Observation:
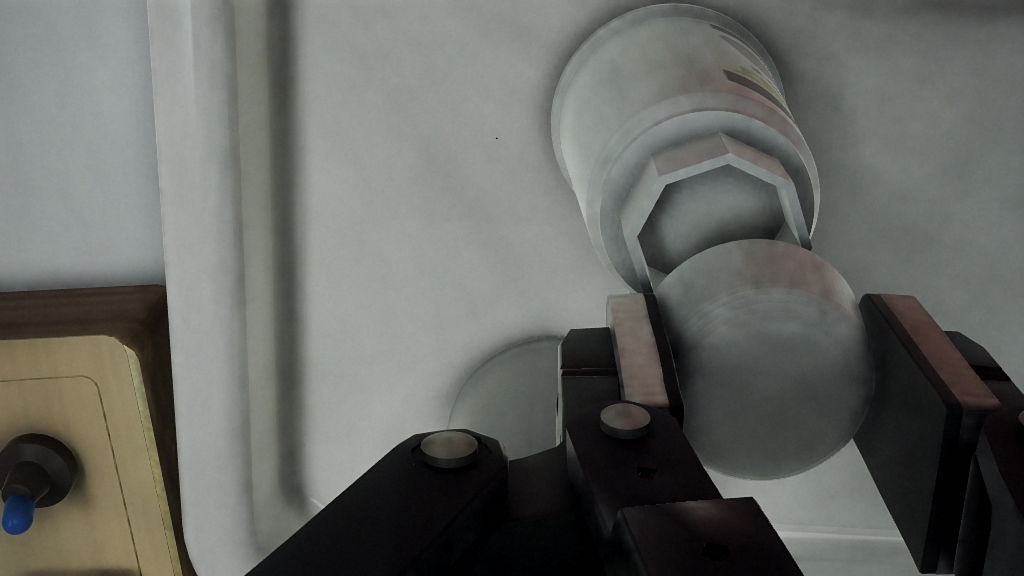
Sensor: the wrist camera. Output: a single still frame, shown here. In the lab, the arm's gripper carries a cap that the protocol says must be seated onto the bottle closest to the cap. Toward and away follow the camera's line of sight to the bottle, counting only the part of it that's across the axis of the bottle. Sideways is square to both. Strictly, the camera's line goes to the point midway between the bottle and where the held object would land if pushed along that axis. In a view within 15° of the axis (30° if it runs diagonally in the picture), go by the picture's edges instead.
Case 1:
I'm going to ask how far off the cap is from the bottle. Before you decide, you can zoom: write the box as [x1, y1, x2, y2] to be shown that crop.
[490, 0, 1020, 530]
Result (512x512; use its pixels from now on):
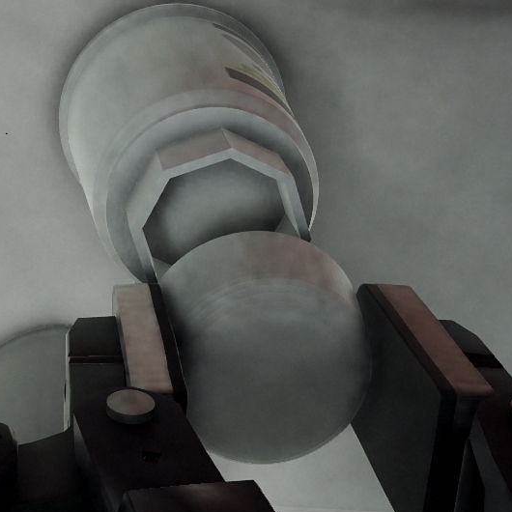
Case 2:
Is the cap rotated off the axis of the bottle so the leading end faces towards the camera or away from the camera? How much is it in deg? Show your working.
Leading end at (250, 333)
10 mm back along its center line: (262, 364)
If it were straight, that would be at (262, 364)
The difference has a component of 0.5 px towards the camera
At about 6.32 px/mm, that's 0.5 / 6.32 = 0.1 mm
Its back end leans asin(0.1 / 10) = 1° that way, so its leading end points away from the camera
Final answer: away, 1°
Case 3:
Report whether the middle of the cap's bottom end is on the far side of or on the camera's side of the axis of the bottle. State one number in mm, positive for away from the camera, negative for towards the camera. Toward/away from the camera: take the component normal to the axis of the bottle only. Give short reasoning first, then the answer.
Leading end at (250, 333), bottle at (220, 235)
Gap along the axis ≈ 4.5 mm
Pushed straight on, it lands at (245, 320)
Its miss has a component of 88.2 px away from the camera
Scale that way ≈ 6.11 px/mm
Offset = 88.2 / 6.11 = 14.4 mm
Final answer: 14.4
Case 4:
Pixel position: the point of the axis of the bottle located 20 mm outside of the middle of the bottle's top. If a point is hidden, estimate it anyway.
(243, 289)
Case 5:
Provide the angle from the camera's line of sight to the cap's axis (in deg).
27°
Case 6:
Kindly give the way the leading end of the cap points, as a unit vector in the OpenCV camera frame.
[0.01, -0.38, 0.92]
